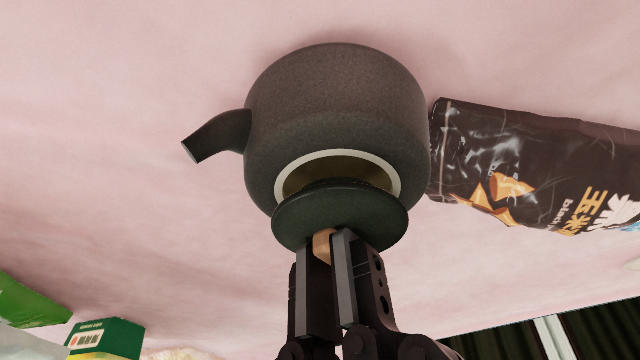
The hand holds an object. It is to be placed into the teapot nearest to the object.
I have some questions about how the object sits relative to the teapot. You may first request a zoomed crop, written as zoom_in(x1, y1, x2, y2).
zoom_in(220, 110, 420, 310)
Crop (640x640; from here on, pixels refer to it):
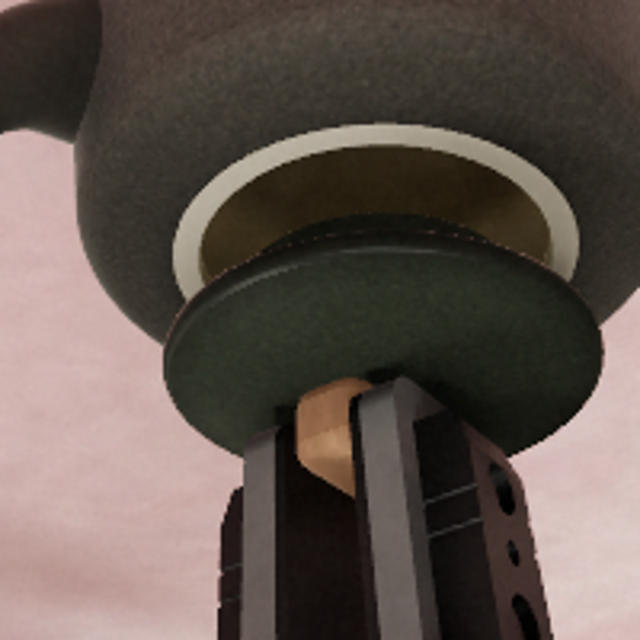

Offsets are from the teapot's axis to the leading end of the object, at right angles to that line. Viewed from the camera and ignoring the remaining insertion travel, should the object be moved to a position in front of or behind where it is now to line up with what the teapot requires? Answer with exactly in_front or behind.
in_front

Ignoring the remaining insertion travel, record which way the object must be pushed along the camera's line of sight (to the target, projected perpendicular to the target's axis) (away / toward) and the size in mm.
Toward, 4.0 mm

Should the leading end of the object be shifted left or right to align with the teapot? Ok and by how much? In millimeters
0.2 mm left
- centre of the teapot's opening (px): x=374, y=268
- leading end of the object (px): x=378, y=305
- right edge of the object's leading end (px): x=524, y=298
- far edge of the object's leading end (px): x=381, y=381
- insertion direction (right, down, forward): [-0.01, -0.77, 0.64]
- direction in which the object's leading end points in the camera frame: [-0.01, -0.76, 0.64]
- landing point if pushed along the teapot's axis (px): x=377, y=285
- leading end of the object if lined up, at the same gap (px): x=375, y=288
